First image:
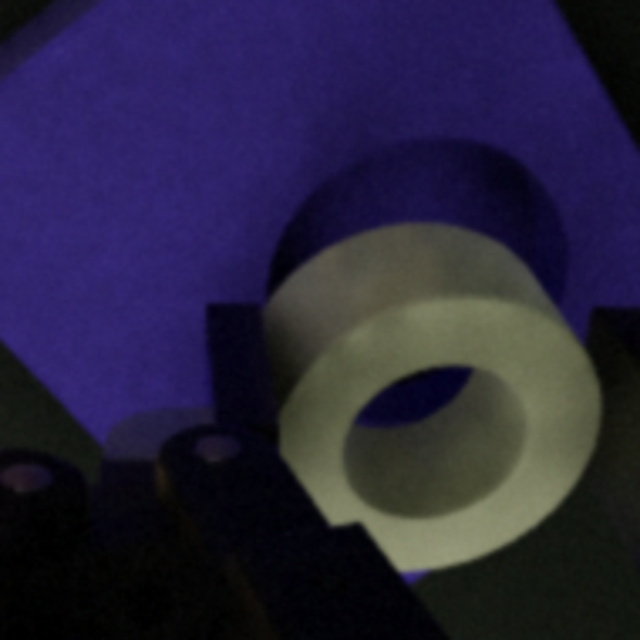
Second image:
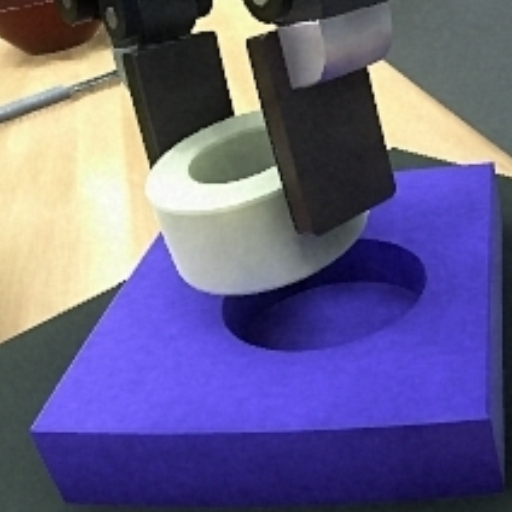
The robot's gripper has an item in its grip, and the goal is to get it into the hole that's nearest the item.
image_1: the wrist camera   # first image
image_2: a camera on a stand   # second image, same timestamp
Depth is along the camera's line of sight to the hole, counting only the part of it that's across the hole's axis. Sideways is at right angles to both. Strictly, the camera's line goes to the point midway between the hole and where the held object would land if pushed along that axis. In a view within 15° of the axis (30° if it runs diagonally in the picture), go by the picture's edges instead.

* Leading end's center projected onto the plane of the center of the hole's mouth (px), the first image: (369, 317)
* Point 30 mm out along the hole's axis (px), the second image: (293, 162)
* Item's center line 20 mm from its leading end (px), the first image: (437, 446)
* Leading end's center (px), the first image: (395, 359)
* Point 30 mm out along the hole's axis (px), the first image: (490, 382)
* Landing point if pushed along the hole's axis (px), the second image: (286, 290)

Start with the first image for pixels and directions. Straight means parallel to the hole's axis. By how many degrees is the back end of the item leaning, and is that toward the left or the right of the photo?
4.3°, toward the left.
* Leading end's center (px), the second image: (272, 234)
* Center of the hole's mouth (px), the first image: (419, 287)
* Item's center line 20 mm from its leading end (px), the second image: (242, 151)
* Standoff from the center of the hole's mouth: 13.8 mm

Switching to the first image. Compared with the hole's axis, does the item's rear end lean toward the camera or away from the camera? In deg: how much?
Away, 4.8°

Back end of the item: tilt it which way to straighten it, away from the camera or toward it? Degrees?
Toward the camera, 4.8°
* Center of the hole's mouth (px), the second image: (322, 289)

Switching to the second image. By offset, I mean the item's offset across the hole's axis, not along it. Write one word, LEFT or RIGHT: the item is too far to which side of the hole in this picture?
LEFT

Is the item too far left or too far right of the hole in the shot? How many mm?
Left, 7.9 mm
